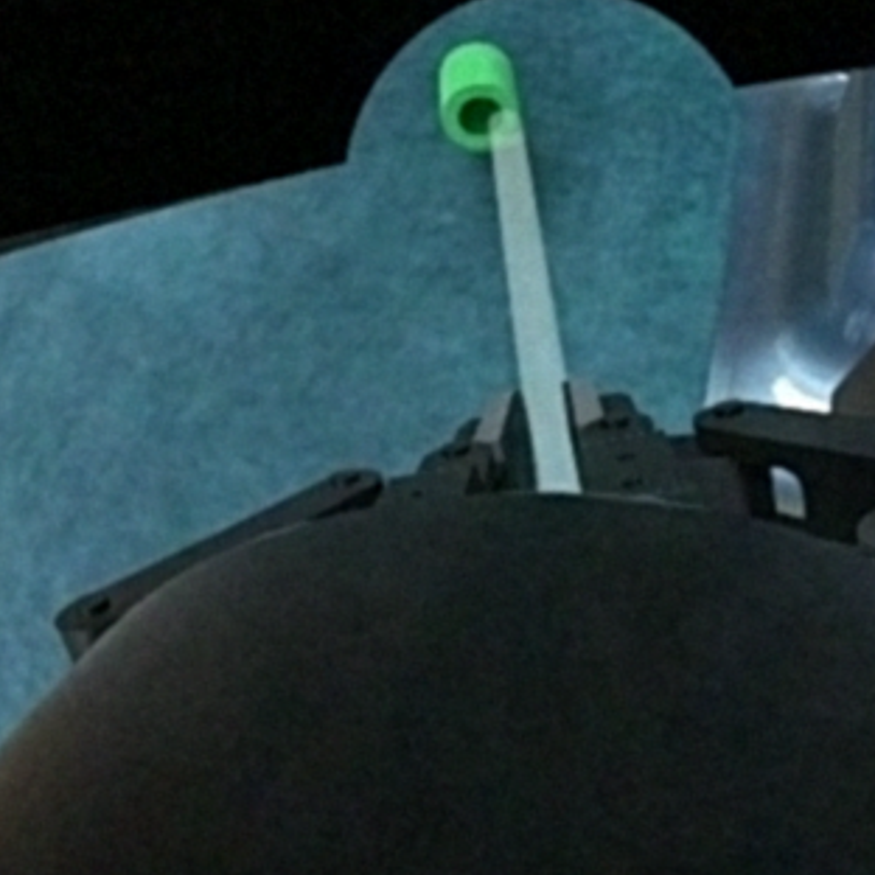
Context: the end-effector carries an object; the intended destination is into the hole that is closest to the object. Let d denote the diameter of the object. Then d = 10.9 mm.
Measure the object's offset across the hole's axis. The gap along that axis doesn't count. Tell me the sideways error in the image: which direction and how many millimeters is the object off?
Right, 8 mm
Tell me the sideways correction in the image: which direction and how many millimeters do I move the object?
Left, 8 mm
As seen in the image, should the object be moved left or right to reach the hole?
Left
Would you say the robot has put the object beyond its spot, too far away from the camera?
No
